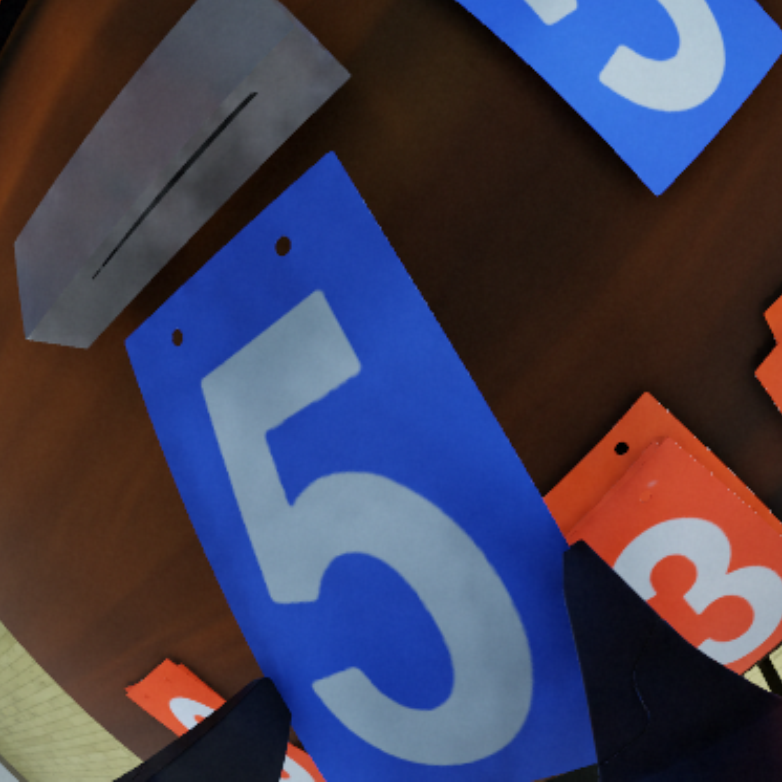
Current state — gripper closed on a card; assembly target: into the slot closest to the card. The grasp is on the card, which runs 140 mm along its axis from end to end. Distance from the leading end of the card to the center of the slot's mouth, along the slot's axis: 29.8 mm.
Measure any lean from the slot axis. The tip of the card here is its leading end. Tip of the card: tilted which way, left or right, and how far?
2° to the left
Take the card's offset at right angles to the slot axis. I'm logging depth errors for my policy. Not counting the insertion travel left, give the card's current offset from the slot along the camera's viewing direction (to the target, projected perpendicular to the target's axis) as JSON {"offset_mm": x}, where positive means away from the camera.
{"offset_mm": -4}
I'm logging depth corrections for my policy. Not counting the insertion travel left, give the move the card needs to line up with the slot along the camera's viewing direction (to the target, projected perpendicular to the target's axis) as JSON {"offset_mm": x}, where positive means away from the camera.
{"offset_mm": 4}
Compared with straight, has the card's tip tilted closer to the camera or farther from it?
Closer to the camera.
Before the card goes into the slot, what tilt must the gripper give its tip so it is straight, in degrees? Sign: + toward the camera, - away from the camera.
-4°
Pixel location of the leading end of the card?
(209, 256)
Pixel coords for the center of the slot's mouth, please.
(162, 193)
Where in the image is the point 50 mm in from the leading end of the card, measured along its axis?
(299, 444)
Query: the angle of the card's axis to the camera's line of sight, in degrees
58°
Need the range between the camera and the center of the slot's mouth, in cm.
14.9 cm
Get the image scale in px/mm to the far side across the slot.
2.4
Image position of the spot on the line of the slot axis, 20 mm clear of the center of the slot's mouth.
(181, 245)
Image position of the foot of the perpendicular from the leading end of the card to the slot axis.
(192, 274)
